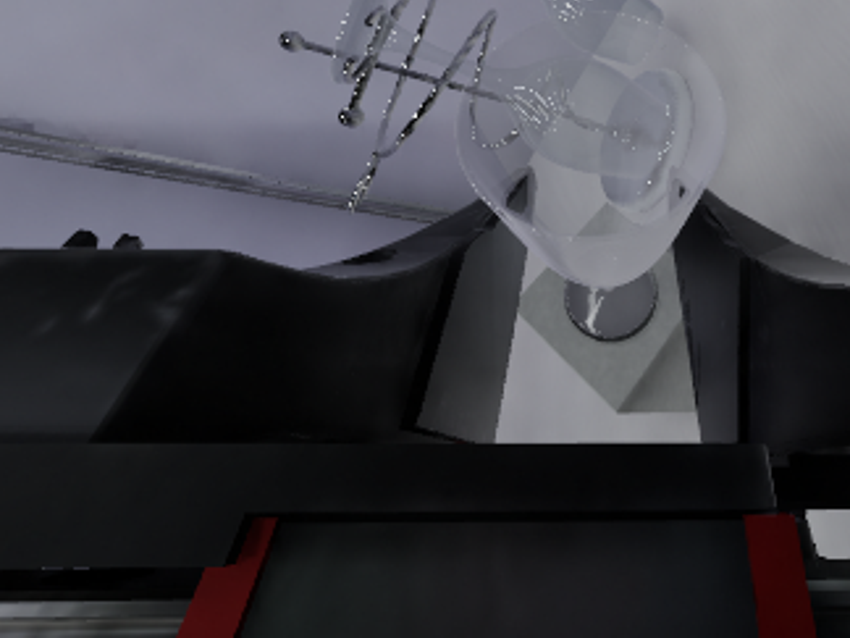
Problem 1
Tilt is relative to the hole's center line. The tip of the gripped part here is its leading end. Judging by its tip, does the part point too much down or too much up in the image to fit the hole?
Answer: up
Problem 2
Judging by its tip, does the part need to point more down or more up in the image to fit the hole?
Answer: down
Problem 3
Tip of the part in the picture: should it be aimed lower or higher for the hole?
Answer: lower
